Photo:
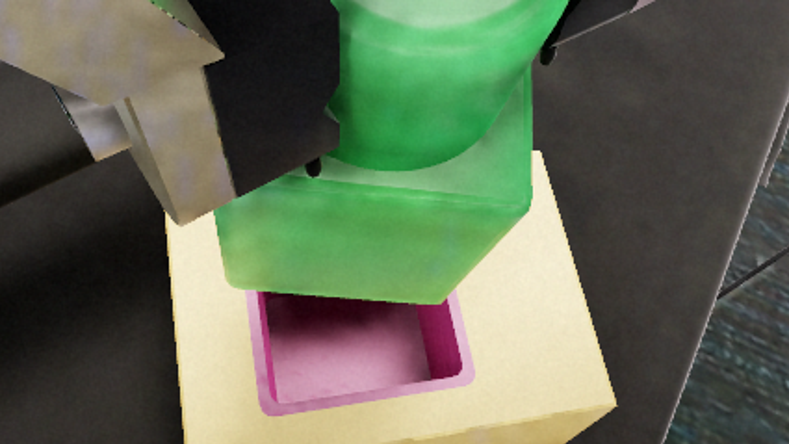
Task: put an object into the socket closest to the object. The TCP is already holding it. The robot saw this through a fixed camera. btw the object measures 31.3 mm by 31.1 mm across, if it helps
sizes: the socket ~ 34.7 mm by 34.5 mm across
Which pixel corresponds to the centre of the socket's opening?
(354, 300)
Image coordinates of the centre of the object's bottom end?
(343, 196)
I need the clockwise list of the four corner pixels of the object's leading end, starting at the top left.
(241, 84), (448, 112), (444, 308), (223, 290)
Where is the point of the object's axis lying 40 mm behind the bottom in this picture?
(389, 25)
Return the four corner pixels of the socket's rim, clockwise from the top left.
(248, 229), (426, 208), (465, 375), (271, 405)
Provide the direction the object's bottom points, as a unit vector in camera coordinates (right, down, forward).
[-0.21, 0.20, 0.96]
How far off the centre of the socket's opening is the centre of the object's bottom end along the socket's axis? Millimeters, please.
30.4 mm
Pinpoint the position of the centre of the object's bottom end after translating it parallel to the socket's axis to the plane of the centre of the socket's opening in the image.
(341, 285)
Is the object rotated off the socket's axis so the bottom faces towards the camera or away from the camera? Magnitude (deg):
away, 9°
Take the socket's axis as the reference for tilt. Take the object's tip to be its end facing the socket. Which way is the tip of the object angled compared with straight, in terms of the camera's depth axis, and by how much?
Away from the camera, 9°
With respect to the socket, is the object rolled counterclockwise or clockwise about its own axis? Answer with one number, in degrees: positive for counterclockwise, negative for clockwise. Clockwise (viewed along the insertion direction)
-11
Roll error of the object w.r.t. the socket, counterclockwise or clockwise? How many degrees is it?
clockwise, 11°
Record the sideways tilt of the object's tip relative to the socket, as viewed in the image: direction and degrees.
Left, 6°
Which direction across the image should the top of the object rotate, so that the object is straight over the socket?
Left
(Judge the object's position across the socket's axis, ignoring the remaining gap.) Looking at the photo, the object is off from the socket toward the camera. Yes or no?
No
